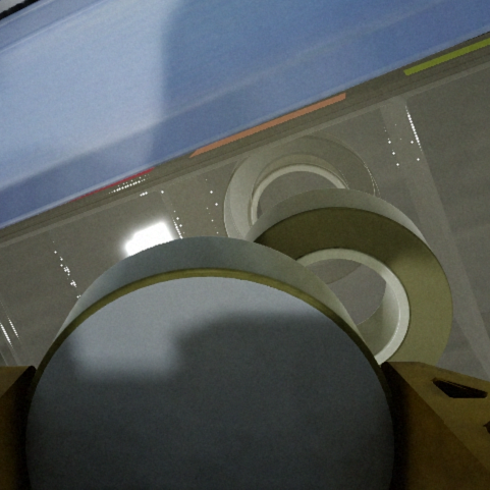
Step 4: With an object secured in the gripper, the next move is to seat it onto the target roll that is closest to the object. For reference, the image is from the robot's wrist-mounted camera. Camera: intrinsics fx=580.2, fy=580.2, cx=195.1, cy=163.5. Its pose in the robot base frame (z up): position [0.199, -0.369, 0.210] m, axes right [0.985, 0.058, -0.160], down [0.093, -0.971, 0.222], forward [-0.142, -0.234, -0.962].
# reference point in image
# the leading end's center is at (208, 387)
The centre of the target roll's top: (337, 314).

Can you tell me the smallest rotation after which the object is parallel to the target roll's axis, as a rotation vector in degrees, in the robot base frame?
[5, -8, 0]

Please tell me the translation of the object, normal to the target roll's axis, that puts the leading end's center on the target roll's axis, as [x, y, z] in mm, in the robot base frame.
[26.1, -6.3, 0.0]

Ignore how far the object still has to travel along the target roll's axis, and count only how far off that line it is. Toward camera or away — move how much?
8.1 mm away from the camera.

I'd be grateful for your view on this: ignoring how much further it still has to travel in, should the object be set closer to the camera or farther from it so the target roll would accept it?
farther

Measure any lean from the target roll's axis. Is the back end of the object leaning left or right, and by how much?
Right, 8°

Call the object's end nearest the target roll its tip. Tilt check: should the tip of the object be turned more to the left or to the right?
right

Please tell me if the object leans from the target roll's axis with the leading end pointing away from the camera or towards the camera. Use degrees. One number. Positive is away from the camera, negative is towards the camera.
5

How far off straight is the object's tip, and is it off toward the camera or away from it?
5°, away from the camera

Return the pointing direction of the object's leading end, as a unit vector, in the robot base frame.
[-0.13, -0.09, -0.99]

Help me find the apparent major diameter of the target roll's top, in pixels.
228 px

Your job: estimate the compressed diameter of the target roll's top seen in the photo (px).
202 px

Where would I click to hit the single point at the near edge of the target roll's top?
(342, 207)

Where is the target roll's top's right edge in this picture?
(454, 321)

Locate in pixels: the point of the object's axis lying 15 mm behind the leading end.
(208, 439)

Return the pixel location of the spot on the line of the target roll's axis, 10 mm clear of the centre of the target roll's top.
(340, 334)

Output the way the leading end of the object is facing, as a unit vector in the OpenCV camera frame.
[0.02, -0.14, 0.99]

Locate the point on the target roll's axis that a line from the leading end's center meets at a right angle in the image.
(357, 442)

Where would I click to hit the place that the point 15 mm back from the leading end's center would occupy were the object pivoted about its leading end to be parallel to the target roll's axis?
(194, 446)

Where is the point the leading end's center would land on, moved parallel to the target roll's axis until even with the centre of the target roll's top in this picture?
(234, 277)
